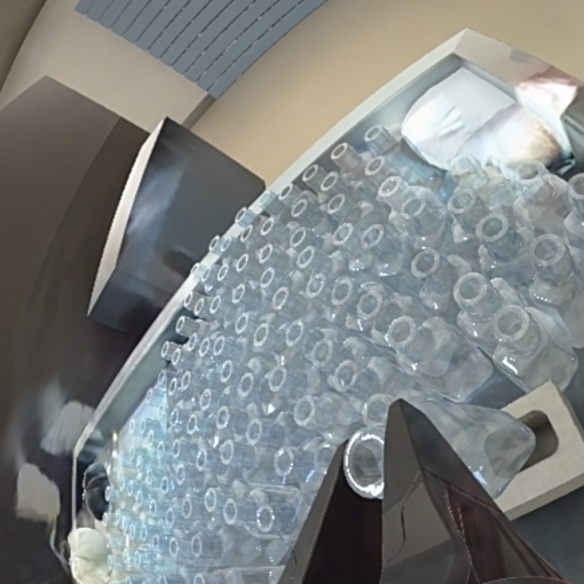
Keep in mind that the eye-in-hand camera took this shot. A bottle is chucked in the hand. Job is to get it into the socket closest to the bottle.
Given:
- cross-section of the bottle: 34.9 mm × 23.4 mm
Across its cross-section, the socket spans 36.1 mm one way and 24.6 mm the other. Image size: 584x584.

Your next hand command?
Tilt the bottle's rear end 9° up in the image, pivoting on its leading end. Roll it 26° clockwise, as seen from its rear end. Move the bottle 8 mm up in the image and 3 mm away from the camera. Then slide it straight in.

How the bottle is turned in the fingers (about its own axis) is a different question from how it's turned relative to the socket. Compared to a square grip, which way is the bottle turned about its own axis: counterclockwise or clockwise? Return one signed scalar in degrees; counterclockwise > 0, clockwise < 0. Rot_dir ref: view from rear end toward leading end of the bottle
23

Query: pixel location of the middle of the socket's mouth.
[520, 444]

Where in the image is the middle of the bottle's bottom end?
[498, 455]

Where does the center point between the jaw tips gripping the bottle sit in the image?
[381, 431]

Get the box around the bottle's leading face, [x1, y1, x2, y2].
[463, 412, 536, 498]

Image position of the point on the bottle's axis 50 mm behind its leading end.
[434, 459]

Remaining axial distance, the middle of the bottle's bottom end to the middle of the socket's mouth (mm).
30 mm

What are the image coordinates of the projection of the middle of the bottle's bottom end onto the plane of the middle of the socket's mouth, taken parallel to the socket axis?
[519, 462]
